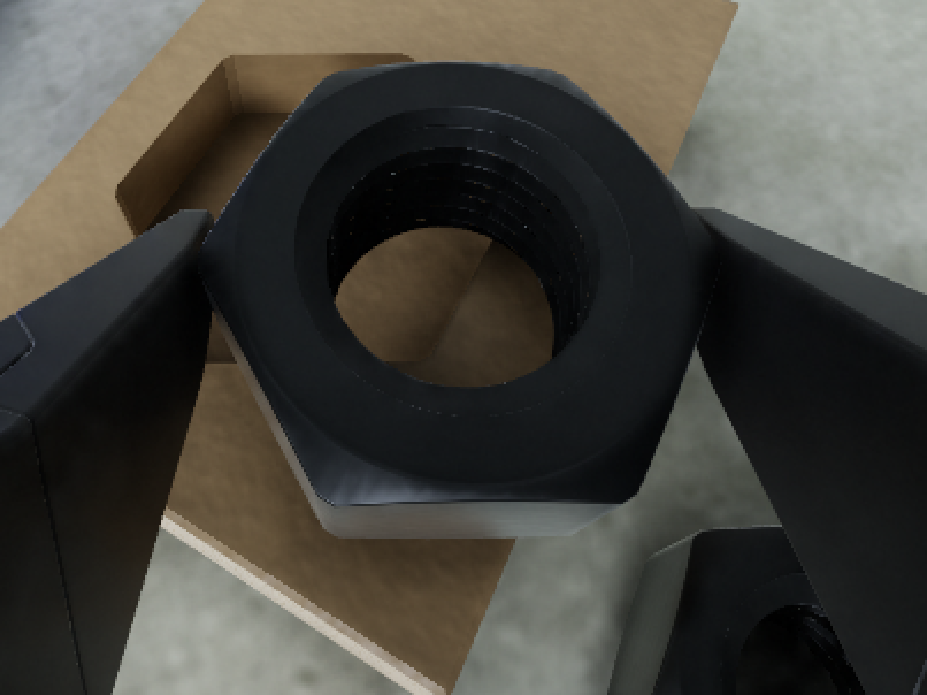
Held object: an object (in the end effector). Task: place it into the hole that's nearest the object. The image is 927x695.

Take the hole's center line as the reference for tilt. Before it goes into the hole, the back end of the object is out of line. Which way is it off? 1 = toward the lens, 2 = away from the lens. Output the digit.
1

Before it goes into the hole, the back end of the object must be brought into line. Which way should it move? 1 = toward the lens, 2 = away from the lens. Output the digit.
2

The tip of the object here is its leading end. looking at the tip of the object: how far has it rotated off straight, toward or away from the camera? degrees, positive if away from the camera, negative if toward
+2°

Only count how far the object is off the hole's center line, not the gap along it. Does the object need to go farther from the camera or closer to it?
Farther from the camera, by 23.4 mm.

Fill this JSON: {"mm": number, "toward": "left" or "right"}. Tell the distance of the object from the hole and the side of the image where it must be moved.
{"mm": 19.7, "toward": "left"}

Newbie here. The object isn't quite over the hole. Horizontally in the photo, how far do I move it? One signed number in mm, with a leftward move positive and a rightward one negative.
+19.7 mm

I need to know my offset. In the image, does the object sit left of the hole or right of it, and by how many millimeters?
Right of it, 19.7 mm
